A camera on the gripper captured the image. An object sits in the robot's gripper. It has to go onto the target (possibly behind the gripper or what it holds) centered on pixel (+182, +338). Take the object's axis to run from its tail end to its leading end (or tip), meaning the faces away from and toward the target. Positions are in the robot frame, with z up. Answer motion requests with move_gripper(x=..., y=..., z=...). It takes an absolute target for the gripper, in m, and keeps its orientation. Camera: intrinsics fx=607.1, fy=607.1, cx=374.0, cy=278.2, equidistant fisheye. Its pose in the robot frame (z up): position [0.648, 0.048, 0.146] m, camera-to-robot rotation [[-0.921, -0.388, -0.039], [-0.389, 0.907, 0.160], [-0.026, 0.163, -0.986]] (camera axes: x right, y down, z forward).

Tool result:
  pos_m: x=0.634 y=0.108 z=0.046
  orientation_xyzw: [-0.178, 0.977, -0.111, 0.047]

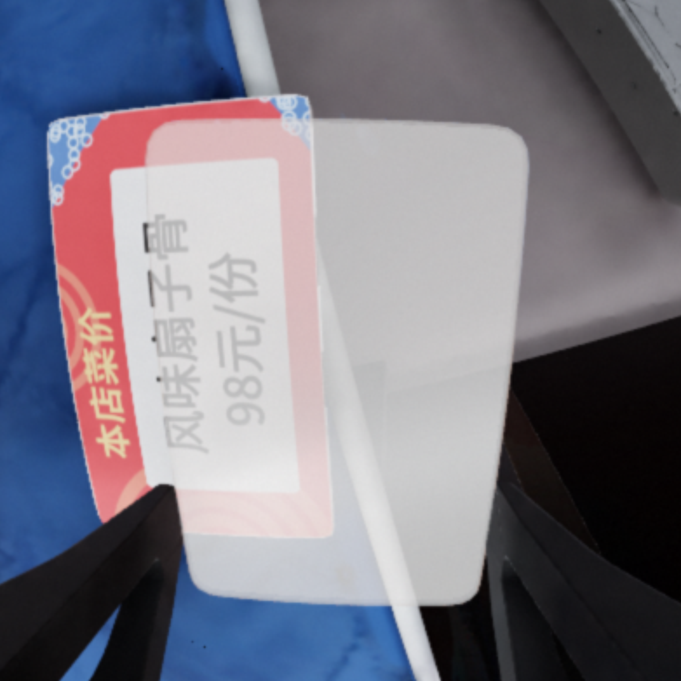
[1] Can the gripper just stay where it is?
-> move_gripper(x=0.634, y=0.108, z=0.046)
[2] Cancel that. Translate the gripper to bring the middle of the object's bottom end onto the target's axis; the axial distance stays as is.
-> move_gripper(x=0.665, y=0.112, z=0.046)
